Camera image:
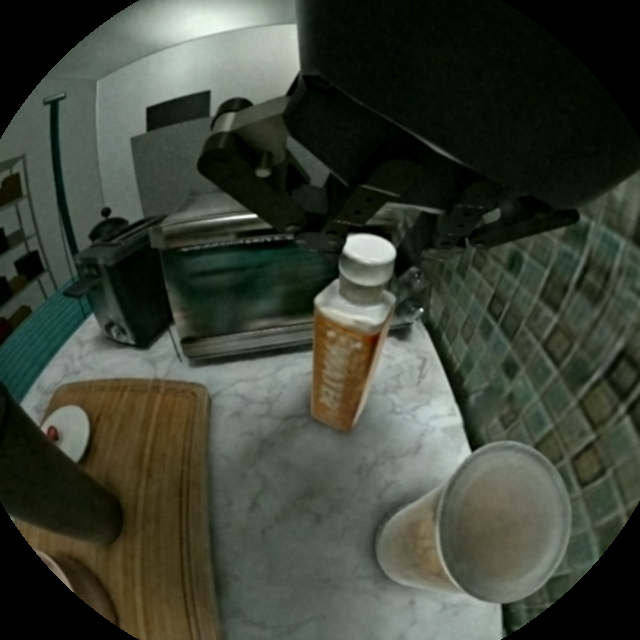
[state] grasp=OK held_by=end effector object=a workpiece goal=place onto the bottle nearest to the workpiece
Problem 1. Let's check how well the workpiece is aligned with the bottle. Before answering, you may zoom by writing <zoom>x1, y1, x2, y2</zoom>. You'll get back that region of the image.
<zoom>320, 210, 420, 310</zoom>
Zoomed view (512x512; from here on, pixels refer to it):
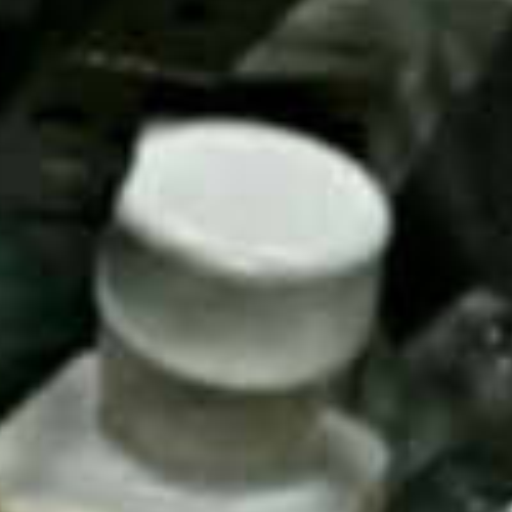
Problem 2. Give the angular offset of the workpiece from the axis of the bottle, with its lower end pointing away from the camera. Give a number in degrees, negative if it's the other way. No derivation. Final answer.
11
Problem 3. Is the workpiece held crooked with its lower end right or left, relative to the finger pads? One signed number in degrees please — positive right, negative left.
0
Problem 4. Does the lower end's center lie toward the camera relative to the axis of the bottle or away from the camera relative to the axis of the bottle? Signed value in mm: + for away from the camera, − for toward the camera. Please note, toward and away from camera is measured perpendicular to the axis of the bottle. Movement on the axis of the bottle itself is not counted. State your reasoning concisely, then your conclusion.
Lower end at [233, 303], bottle at [219, 326]
Gap along the axis ≈ 5.1 mm
Pushed straight on, it lands at [229, 333]
Its miss has a component of 5.2 px toward the camera
Scale that way ≈ 2.75 px/mm
Offset = 5.2 / 2.75 = 1.9 mm
Final answer: -1.9
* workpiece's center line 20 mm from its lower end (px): [251, 192]
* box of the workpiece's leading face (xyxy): [96, 228, 368, 393]
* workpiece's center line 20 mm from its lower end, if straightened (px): [251, 181]
